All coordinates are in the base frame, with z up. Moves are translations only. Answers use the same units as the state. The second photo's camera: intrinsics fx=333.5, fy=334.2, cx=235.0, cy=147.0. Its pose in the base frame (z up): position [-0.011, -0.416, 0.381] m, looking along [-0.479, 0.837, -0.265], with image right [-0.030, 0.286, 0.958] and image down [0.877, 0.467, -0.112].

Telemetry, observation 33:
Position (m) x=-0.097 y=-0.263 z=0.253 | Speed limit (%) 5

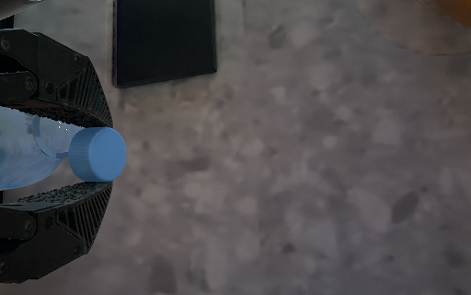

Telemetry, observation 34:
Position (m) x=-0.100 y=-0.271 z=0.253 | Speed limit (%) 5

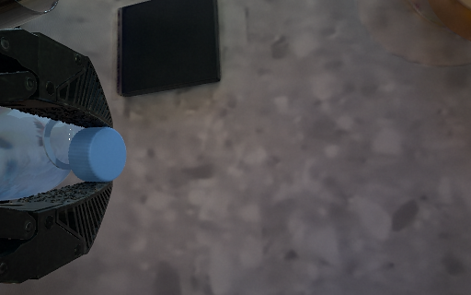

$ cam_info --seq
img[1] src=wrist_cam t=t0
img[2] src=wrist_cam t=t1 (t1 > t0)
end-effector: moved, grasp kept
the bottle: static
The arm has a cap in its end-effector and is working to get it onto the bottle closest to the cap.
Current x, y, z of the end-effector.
x=-0.100 y=-0.271 z=0.253
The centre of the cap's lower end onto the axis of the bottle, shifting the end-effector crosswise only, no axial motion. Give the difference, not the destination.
x=-0.008 y=-0.004 z=0.000
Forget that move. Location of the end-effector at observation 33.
x=-0.097 y=-0.263 z=0.253
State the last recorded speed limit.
5%
